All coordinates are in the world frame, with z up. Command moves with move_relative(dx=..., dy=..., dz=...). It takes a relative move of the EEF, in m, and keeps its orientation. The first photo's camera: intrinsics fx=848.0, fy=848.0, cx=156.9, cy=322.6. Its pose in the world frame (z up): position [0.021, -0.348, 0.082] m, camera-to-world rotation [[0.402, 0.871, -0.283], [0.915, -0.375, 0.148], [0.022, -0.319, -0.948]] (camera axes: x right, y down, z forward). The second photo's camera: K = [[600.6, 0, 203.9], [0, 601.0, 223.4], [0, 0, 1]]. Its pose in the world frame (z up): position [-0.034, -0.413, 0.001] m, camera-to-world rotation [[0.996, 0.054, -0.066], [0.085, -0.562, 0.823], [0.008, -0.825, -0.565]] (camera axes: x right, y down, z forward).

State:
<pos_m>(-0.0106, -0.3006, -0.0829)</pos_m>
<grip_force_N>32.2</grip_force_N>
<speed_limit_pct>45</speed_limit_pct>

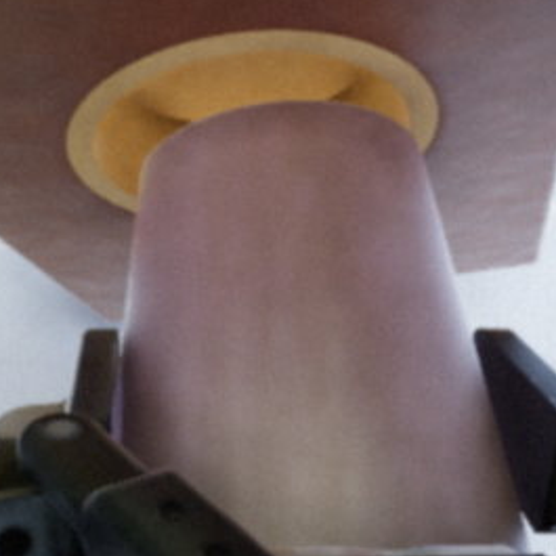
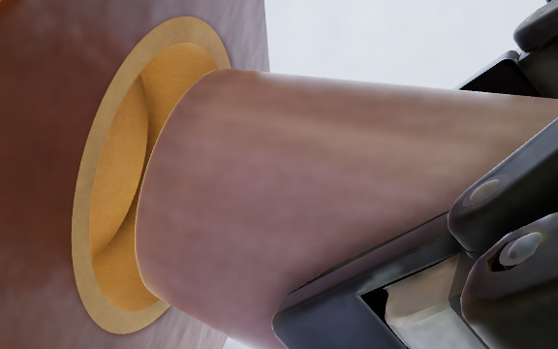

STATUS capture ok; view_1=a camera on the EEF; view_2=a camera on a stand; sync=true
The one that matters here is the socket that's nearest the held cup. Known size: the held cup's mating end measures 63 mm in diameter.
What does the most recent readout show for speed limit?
45%
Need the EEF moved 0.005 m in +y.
move_relative(dx=0.0000, dy=0.0050, dz=0.0000)
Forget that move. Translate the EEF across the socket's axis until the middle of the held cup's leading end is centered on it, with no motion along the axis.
move_relative(dx=-0.0023, dy=-0.0056, dz=0.0030)
